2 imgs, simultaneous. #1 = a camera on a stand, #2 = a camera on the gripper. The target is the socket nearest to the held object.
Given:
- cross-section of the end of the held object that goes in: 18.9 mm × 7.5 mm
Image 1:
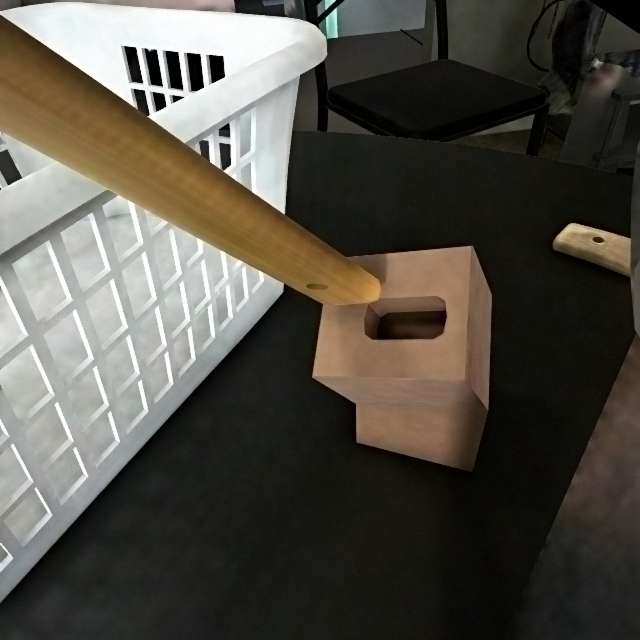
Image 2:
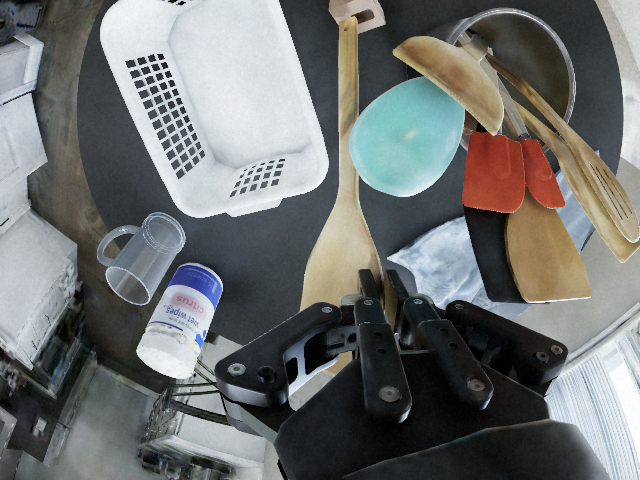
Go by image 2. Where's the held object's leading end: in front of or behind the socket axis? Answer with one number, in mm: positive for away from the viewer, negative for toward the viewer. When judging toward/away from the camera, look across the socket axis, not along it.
0.9
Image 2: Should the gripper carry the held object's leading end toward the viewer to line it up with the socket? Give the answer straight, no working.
yes
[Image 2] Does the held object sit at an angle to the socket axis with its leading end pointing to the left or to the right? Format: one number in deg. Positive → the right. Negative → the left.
0
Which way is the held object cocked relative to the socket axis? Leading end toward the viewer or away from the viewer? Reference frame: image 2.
toward
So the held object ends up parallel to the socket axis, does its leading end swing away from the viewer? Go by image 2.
yes
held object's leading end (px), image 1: (353, 294)
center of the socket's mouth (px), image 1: (403, 318)
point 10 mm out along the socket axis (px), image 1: (392, 304)
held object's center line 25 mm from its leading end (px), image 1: (308, 266)
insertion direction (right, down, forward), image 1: [0.43, 0.36, 0.83]
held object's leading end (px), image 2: (348, 20)
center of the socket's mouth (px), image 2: (362, 16)
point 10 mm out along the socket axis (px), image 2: (362, 21)
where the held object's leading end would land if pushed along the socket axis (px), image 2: (348, 17)
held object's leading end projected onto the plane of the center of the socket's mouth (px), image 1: (361, 303)
